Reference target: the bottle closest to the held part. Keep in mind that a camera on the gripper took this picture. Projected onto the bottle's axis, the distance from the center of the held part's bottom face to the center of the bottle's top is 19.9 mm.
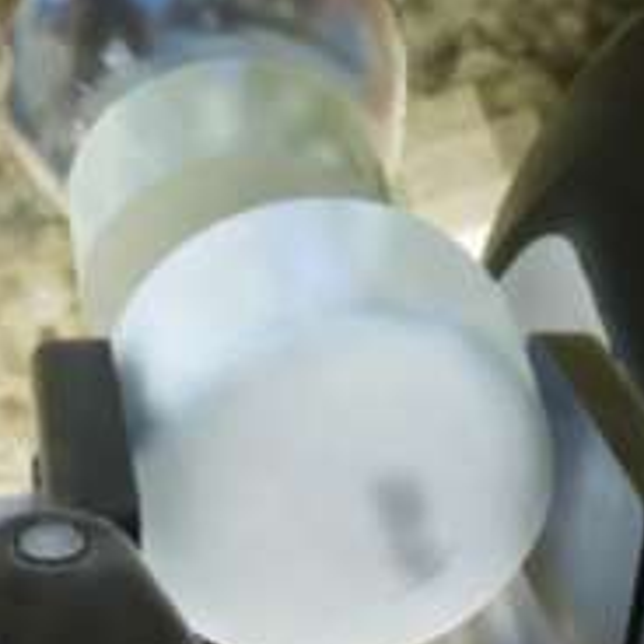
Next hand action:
Swing the held part's tail end 15 degrees to the far side, pivoting on its leading end. Move the held part 4.4 mm left and 3.1 mm to the far side. Then slide it straight on.
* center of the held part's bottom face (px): (313, 389)
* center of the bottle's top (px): (244, 285)
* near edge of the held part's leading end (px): (272, 201)
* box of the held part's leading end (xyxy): [101, 196, 519, 561]
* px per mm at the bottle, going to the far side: 6.9
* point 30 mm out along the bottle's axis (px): (288, 498)
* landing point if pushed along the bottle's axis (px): (281, 254)
